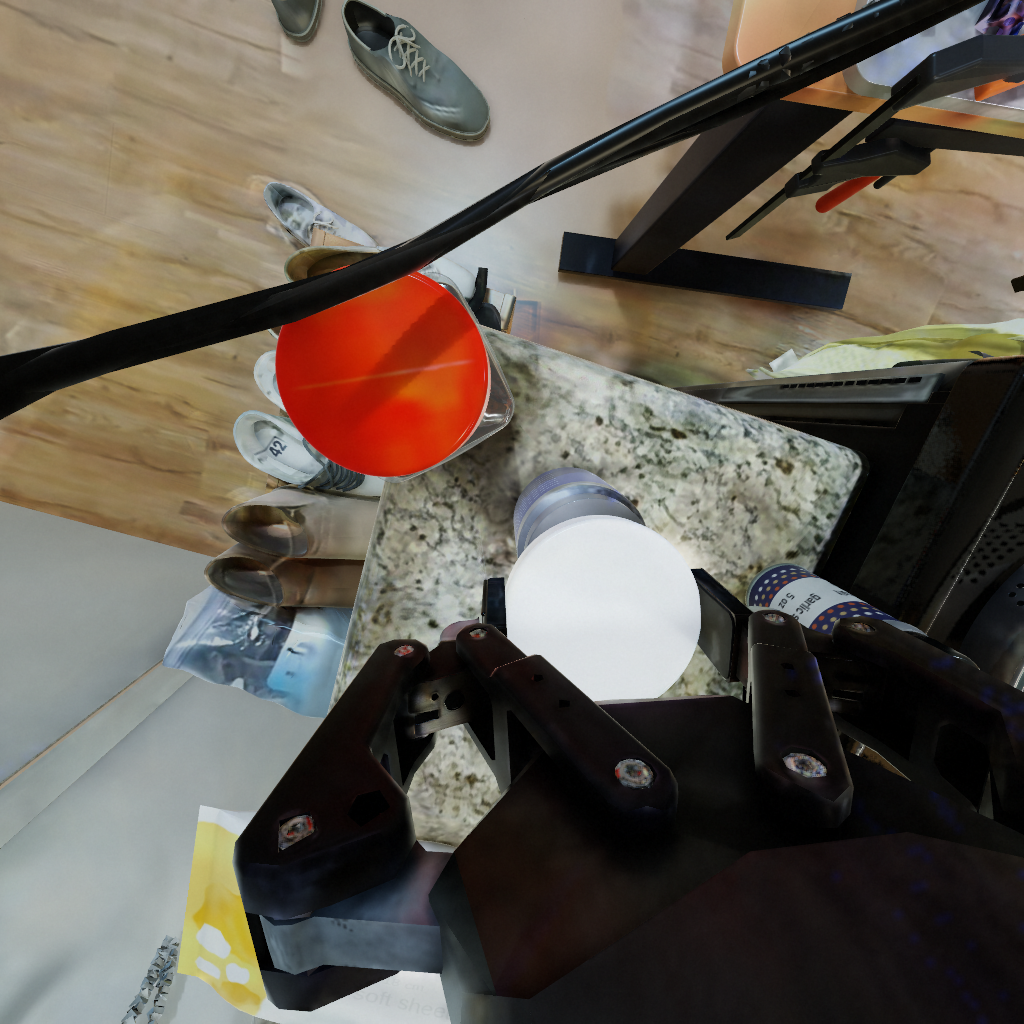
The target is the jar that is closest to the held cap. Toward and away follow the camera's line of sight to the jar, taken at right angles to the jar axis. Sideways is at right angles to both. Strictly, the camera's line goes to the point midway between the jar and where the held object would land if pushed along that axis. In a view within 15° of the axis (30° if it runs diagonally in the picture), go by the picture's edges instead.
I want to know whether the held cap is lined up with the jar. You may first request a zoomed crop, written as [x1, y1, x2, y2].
[400, 430, 750, 780]
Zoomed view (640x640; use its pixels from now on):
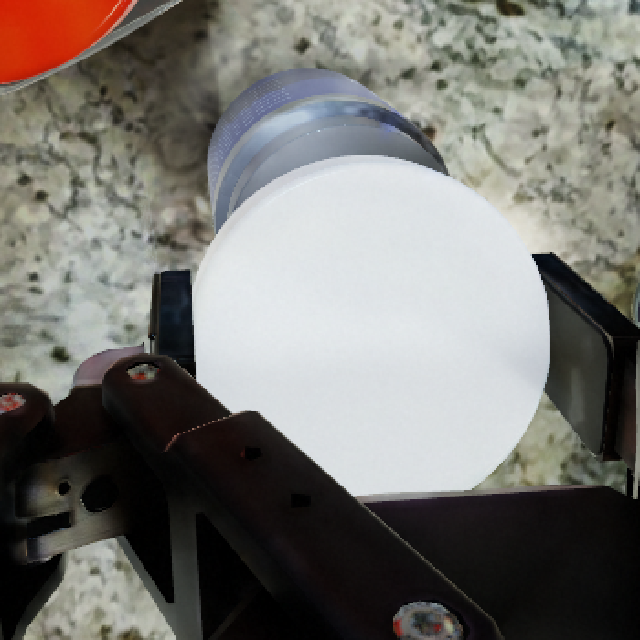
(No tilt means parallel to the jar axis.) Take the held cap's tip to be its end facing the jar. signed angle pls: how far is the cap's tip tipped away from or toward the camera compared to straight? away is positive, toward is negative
+10°
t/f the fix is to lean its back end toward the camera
false
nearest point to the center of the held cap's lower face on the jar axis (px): (395, 324)
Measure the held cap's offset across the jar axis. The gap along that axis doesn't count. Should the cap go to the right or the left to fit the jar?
It should go to the right.
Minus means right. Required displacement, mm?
-6.3 mm
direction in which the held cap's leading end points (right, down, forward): [-0.01, -0.05, 1.00]
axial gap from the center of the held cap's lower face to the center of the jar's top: 47.0 mm
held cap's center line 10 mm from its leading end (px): (370, 342)
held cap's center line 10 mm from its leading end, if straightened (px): (371, 352)
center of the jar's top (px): (345, 240)
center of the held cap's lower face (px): (359, 327)
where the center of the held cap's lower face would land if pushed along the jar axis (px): (318, 242)
